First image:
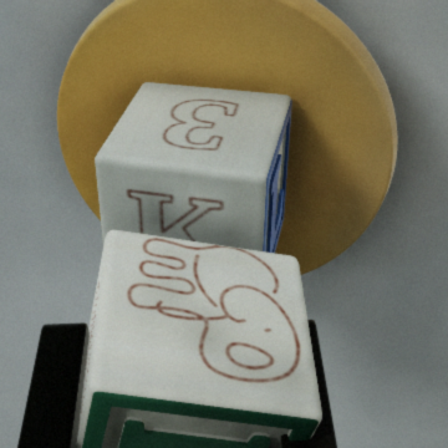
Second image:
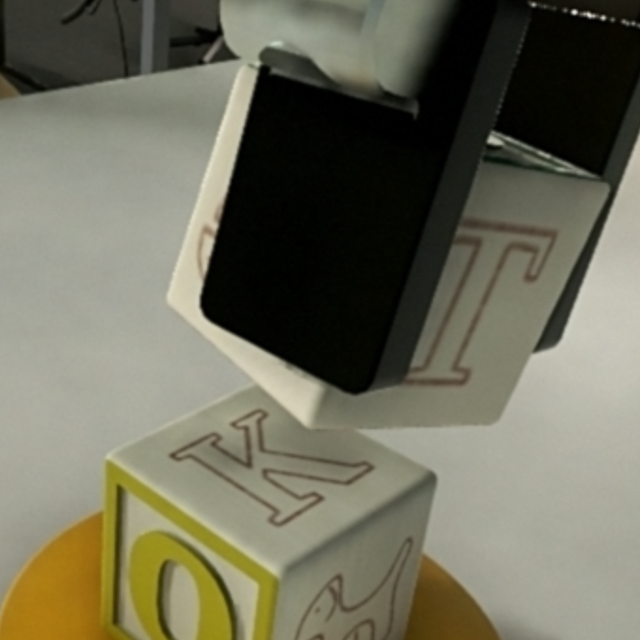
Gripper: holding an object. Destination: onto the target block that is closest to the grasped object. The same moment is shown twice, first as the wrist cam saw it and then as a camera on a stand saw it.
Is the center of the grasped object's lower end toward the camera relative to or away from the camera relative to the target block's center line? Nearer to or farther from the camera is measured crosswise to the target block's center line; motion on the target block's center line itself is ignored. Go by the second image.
away
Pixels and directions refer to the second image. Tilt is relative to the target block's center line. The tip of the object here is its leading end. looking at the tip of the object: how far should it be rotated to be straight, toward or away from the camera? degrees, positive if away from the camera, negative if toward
+8.5°
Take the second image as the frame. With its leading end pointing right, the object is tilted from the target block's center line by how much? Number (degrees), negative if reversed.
-12.6
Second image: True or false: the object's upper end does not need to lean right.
true
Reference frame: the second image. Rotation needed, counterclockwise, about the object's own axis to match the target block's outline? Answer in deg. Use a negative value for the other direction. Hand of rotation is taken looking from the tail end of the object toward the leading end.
13.0
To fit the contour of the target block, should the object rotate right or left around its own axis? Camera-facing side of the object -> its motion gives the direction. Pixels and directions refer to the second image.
right
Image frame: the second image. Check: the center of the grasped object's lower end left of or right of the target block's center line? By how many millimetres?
right, 5.0 mm
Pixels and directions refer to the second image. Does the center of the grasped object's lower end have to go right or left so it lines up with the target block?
left
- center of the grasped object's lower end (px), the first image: (185, 304)
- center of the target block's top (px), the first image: (179, 237)
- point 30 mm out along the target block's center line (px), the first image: (128, 356)
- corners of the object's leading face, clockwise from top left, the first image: (107, 224), (300, 253), (250, 371), (84, 349)
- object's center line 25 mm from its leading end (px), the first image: (185, 434)
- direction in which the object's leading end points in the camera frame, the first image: [0.03, -0.66, 0.75]
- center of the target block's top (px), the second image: (271, 461)
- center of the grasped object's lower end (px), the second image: (326, 364)
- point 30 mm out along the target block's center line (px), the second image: (297, 241)
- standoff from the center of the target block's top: 13.7 mm
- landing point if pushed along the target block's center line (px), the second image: (312, 458)
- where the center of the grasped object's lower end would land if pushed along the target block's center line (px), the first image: (203, 254)
